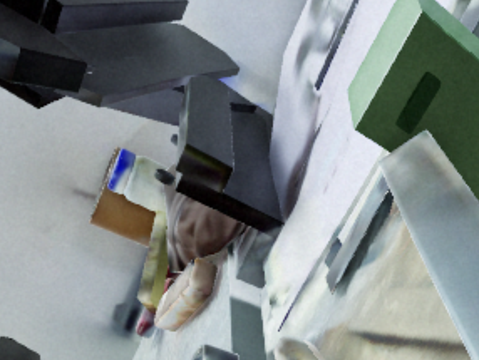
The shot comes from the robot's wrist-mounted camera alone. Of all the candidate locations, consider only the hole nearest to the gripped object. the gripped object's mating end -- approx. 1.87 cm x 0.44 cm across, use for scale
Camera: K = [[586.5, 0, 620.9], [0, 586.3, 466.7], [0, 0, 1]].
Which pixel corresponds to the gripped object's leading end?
(406, 151)

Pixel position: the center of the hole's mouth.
(418, 103)

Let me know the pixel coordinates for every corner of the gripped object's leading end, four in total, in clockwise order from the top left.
(376, 161), (426, 128), (435, 141), (386, 174)

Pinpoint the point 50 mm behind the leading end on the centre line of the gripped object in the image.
(453, 234)

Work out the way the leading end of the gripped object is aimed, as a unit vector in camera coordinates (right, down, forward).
[-0.44, -0.71, 0.54]

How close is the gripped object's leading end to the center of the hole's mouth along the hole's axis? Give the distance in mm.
24.5 mm

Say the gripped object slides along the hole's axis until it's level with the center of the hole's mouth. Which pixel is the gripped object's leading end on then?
(396, 113)

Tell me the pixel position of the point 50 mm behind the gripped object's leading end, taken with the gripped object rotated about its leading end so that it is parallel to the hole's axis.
(430, 249)

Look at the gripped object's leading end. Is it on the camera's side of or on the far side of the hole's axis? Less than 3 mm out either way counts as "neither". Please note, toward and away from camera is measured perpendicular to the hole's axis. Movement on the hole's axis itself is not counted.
neither

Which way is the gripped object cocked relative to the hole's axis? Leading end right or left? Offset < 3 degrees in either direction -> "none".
Left

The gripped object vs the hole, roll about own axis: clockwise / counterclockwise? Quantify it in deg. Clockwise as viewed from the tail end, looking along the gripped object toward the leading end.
Clockwise, 25 degrees

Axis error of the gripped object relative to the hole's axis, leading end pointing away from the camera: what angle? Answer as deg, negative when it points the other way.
3
